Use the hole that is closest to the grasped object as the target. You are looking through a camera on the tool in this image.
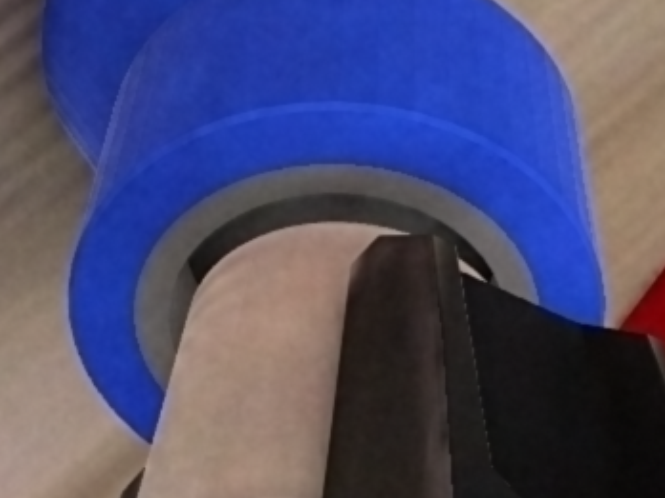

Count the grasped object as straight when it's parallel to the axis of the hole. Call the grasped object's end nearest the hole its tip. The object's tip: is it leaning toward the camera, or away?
toward

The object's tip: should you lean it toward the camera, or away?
away

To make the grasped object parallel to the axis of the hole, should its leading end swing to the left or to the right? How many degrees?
Left, 5.0°

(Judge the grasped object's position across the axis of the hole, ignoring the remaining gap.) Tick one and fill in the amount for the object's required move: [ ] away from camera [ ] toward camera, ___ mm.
Away from camera, 5 mm

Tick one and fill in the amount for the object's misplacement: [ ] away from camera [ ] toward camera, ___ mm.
Toward camera, 5 mm

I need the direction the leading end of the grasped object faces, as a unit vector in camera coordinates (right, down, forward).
[0.07, -0.63, 0.78]

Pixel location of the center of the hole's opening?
(338, 326)

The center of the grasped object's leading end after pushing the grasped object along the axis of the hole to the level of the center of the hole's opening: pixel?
(355, 284)

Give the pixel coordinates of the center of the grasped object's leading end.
(353, 340)

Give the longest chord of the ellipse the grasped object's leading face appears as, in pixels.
330 px

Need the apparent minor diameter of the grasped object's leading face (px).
227 px

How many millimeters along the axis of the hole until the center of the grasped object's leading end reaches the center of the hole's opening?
7 mm
